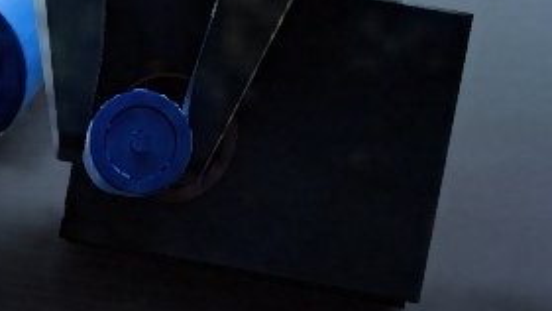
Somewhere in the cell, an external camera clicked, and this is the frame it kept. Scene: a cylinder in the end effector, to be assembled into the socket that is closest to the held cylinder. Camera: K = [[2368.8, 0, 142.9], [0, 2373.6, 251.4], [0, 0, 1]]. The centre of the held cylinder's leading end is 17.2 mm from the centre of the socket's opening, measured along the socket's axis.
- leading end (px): (127, 151)
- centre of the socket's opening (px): (166, 131)
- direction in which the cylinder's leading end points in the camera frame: [-0.04, -0.02, 1.00]
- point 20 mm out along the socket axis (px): (164, 129)
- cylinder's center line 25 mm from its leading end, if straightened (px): (121, 149)
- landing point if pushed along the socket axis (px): (131, 152)
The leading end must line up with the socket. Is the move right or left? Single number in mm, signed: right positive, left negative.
6
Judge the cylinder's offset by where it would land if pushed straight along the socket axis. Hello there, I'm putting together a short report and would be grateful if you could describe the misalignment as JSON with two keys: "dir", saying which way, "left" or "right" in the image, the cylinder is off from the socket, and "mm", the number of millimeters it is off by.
{"dir": "left", "mm": 6}
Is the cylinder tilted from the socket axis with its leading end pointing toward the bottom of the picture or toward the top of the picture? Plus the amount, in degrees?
down, 1 deg
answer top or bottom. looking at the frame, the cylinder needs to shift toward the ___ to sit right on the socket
top
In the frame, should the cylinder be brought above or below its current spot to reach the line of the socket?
Above
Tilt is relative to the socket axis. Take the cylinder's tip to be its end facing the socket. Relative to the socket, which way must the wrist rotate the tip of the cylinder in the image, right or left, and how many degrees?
Right, 4 degrees
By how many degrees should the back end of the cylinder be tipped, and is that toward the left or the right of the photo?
4°, toward the left.
